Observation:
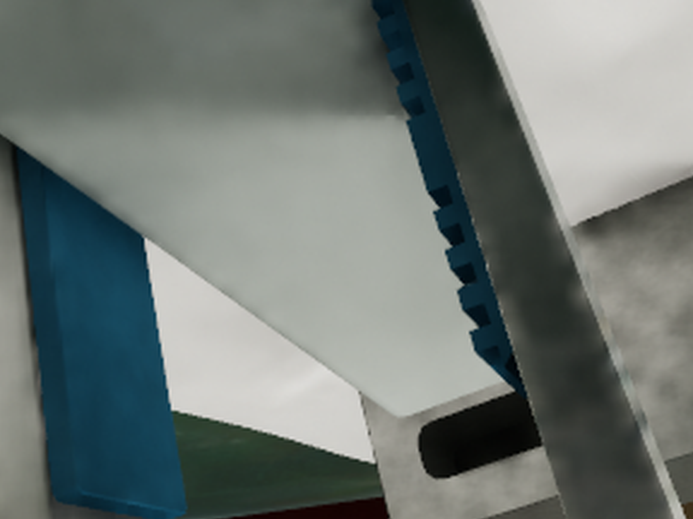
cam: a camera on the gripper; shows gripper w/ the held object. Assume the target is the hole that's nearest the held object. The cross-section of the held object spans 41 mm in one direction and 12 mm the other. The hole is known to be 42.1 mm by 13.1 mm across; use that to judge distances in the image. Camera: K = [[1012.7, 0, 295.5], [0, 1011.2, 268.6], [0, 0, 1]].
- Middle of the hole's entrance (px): (510, 424)
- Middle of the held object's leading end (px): (476, 360)
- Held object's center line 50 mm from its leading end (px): (386, 265)
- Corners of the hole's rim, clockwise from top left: (412, 427), (595, 361), (617, 420), (427, 484)
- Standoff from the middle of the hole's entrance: 21.0 mm
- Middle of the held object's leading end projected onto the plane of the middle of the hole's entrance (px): (509, 385)
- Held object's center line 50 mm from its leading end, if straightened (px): (367, 276)
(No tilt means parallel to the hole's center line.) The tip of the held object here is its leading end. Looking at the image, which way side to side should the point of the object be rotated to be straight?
Right
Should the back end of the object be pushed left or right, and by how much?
Left, 4°
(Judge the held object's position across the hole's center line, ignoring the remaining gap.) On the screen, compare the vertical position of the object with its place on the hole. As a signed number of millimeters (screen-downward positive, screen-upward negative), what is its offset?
-8.3 mm
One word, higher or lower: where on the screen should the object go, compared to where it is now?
lower
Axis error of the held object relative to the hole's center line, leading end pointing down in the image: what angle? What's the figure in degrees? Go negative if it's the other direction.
2
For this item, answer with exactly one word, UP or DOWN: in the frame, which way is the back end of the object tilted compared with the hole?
UP
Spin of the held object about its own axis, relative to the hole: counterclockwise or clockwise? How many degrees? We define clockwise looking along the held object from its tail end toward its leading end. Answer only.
Counterclockwise, 1°
